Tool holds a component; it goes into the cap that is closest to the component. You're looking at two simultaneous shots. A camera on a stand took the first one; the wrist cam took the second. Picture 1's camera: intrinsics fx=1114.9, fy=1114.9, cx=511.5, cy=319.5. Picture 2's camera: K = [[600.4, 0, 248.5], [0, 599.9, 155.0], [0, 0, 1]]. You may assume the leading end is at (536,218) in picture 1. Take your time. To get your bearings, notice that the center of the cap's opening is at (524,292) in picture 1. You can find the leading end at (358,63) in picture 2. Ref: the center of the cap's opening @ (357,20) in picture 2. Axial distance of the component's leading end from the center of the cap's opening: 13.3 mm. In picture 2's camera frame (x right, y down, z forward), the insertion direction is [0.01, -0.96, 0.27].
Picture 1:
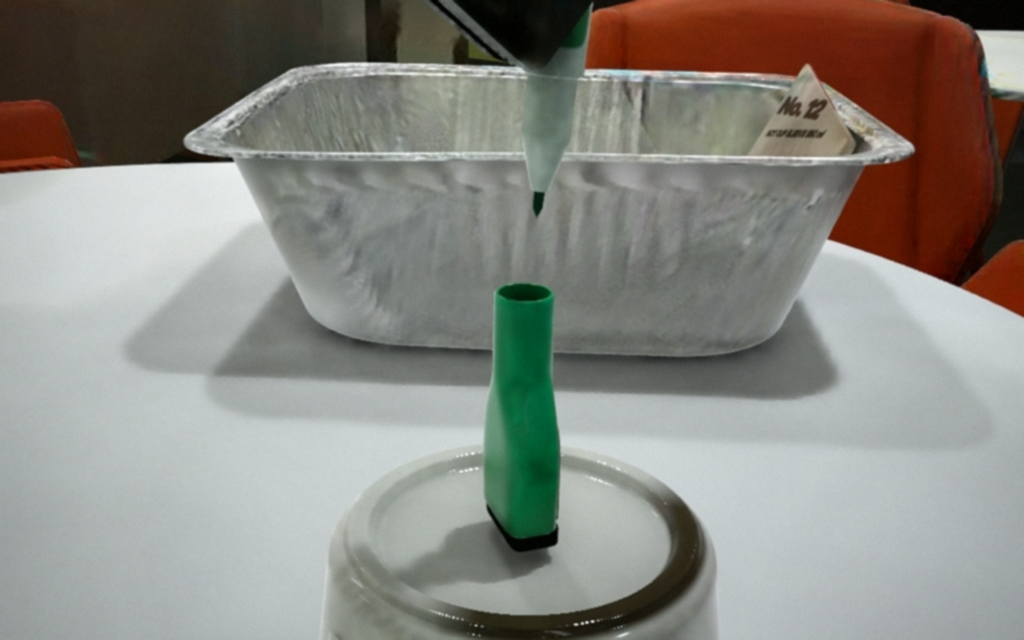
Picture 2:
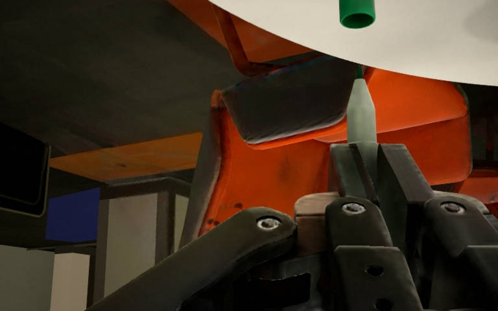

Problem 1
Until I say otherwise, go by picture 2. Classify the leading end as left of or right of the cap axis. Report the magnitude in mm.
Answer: left, 0.2 mm

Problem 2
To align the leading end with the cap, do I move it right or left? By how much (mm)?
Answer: right, 0.2 mm

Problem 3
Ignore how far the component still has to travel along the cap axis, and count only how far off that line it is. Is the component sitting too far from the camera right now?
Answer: Yes

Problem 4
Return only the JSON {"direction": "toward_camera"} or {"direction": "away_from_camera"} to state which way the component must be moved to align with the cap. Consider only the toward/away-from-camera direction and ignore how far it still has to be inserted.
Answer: {"direction": "toward_camera"}

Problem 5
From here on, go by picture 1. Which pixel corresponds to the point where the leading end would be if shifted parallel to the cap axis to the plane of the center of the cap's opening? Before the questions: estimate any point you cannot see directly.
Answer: (534,291)

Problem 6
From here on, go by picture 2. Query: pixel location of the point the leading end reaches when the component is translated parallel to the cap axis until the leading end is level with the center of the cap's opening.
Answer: (357,24)

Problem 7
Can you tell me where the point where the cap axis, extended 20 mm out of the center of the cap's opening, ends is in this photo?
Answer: (360,82)

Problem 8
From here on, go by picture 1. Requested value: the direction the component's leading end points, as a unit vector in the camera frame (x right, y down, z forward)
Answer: [-0.11, 0.94, 0.31]

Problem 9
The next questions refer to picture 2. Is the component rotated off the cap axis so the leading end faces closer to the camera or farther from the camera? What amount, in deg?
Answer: closer, 5°

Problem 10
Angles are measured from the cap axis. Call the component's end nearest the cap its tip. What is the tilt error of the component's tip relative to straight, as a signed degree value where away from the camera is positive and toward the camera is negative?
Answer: -5°

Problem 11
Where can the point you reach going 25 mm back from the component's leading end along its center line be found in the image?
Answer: (362,145)

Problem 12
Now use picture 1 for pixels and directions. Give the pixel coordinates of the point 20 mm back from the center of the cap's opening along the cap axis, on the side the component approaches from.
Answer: (527,181)
